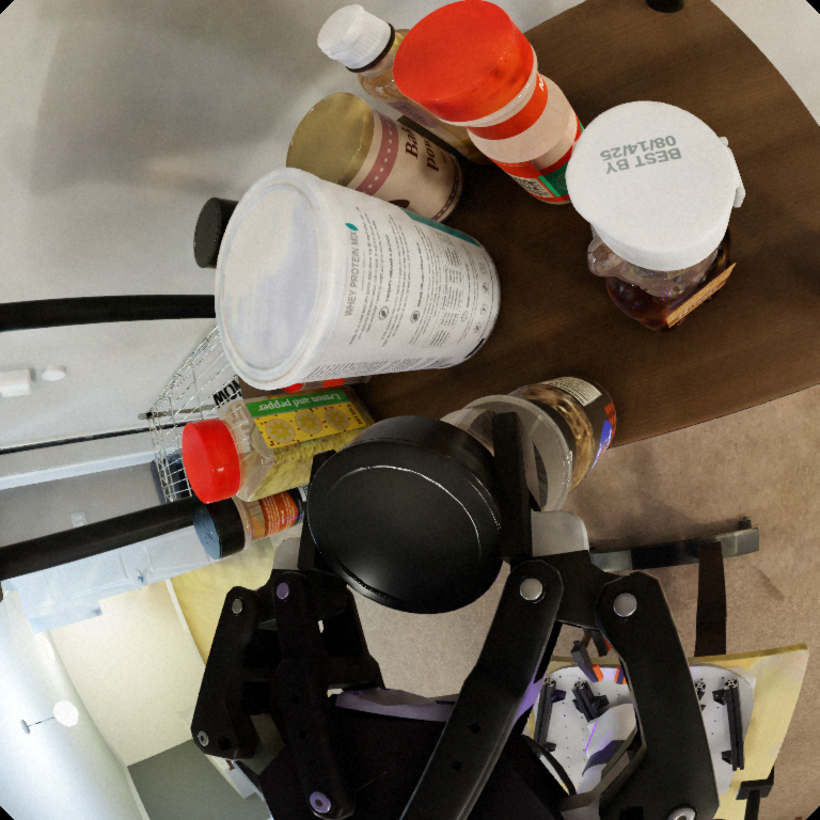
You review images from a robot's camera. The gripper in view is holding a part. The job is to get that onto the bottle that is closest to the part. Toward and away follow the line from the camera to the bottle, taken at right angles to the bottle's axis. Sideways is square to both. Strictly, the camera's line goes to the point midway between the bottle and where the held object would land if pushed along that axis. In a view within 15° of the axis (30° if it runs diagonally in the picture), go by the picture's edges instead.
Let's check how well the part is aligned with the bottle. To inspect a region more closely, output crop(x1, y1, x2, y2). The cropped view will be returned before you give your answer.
crop(230, 280, 620, 670)
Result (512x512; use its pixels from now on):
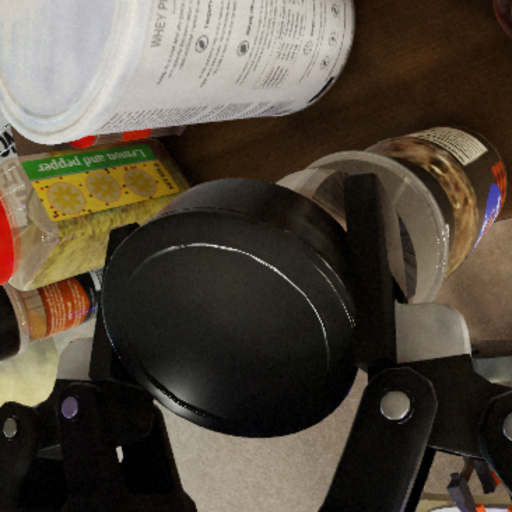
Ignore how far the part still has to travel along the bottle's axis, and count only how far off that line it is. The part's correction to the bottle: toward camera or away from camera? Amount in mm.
Toward camera, 4.8 mm.
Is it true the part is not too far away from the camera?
No
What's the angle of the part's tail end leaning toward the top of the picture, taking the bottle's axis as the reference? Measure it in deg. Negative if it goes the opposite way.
-17
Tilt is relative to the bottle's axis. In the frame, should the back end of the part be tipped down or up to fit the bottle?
up
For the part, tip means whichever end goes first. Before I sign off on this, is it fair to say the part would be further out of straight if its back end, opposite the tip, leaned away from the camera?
No
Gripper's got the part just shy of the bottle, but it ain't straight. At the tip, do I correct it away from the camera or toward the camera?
Toward
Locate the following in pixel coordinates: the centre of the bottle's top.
(354, 246)
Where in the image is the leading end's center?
(250, 292)
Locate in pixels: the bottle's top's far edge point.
(289, 284)
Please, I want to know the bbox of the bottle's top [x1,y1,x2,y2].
[275, 152, 445, 334]
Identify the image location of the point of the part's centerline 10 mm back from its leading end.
(235, 316)
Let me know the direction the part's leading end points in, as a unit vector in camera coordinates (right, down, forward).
[0.32, -0.29, 0.90]
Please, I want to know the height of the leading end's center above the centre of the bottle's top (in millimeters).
40.1 mm
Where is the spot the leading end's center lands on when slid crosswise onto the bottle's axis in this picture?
(272, 296)
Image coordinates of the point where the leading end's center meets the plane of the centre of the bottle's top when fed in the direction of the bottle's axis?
(335, 244)
